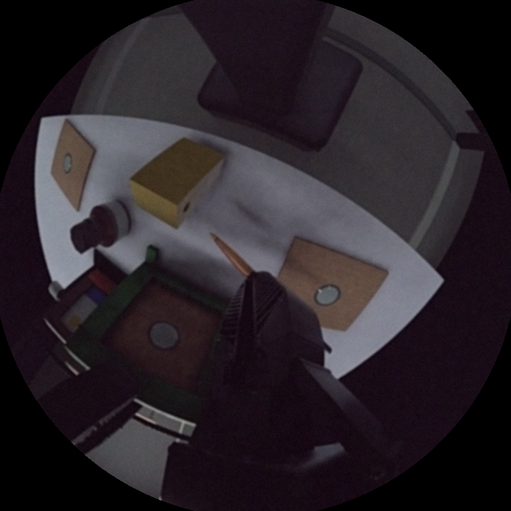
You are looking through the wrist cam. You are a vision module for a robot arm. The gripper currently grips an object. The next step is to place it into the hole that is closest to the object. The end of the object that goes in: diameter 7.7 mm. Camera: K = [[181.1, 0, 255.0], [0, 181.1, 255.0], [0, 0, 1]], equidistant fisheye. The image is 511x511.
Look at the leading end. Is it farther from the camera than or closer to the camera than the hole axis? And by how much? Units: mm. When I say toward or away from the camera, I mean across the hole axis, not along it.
Hard to tell from this view: somewhere between 5.0 mm farther and 16.0 mm farther. I'd look again from closer, or from another side.

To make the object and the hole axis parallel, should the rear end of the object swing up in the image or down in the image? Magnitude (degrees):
16 degrees up

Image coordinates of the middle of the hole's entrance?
(186, 207)

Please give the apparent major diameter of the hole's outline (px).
13

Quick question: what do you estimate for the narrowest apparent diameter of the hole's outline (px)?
4

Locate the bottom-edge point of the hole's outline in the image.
(183, 212)

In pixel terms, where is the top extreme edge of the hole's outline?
(189, 201)

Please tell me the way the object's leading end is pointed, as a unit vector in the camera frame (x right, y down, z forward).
[-0.69, -0.71, -0.13]

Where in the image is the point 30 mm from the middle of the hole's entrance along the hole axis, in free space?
(223, 227)

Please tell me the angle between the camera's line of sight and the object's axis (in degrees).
82

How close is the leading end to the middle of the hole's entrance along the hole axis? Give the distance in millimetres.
22.5 mm

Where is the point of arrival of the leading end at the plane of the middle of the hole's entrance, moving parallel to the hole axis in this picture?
(183, 217)

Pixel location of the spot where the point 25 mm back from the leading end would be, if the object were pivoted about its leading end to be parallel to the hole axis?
(240, 249)
